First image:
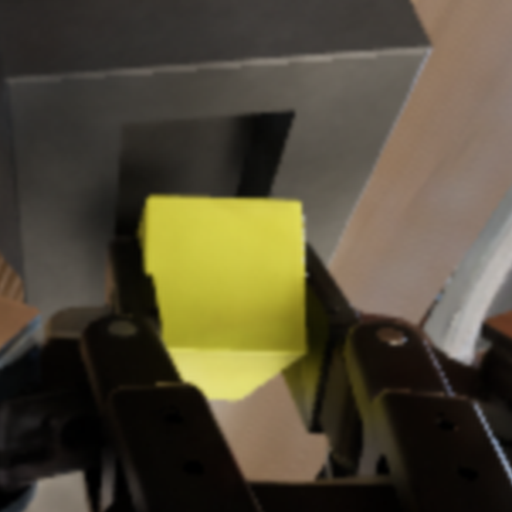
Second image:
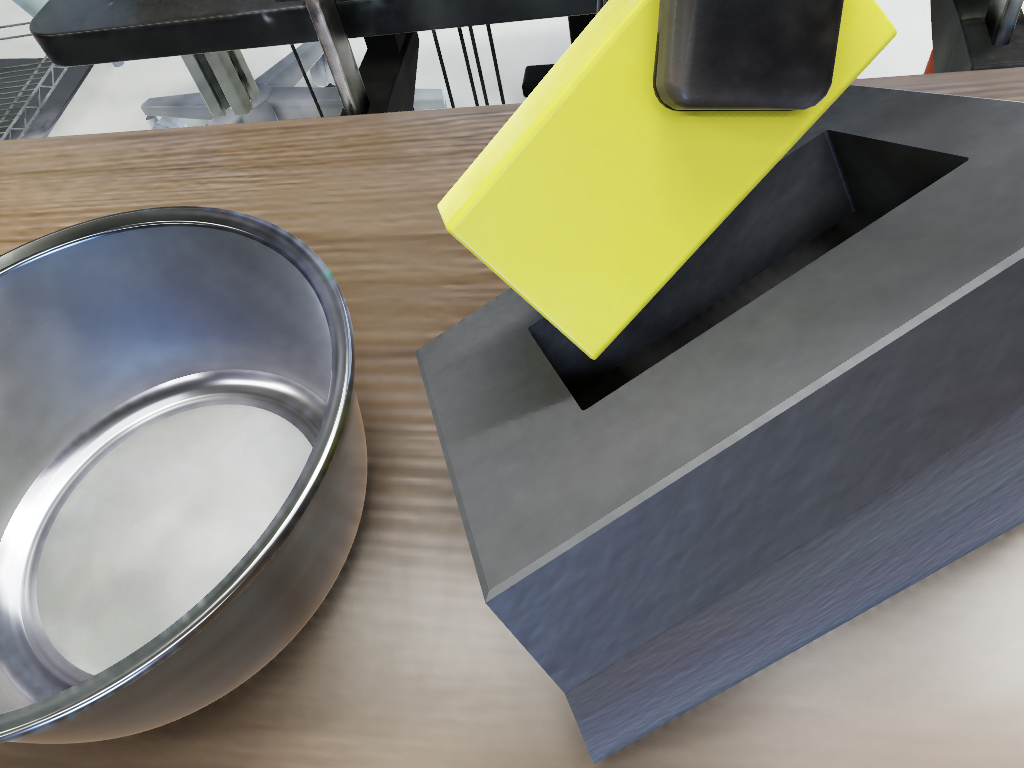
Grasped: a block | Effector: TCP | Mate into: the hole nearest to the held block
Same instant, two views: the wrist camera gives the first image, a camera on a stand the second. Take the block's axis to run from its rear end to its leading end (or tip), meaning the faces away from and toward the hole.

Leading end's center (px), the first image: (199, 246)
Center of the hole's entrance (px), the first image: (190, 214)
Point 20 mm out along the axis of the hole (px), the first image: (207, 289)
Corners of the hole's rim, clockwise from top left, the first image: (122, 123), (296, 110), (240, 282), (109, 294)
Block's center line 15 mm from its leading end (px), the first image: (200, 313)
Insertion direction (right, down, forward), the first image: [-0.11, -0.83, 0.54]
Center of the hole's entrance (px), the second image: (718, 254)
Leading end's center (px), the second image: (704, 195)
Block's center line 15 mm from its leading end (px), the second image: (638, 127)
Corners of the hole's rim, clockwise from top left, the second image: (526, 328), (826, 129), (972, 157), (582, 411)
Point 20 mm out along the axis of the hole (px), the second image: (667, 147)
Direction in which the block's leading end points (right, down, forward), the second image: [0.73, 0.60, 0.32]
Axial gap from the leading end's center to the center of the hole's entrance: 10.1 mm
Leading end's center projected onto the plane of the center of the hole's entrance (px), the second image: (728, 248)
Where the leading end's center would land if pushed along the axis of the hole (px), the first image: (190, 209)
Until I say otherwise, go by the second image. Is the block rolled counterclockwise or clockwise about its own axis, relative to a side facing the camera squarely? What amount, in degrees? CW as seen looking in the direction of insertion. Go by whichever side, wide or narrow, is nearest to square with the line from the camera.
Counterclockwise, 11 degrees
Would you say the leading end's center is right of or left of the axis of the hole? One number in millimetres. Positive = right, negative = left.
1.8
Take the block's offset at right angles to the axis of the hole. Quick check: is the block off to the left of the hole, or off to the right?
It's off to the right.
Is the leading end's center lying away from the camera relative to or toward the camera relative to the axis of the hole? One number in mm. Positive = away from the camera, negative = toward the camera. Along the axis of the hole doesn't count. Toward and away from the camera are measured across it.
0.7
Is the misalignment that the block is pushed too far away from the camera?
Yes
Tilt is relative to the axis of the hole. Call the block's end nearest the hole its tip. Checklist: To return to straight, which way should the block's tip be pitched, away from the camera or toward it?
The tip should be pitched 3° away from the camera.
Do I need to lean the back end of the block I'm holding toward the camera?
Yes.
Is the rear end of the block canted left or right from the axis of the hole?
Left
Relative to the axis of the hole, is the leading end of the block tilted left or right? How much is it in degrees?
Right, 17 degrees
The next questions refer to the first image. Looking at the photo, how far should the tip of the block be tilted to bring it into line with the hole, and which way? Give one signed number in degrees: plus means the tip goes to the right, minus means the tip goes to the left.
-11°
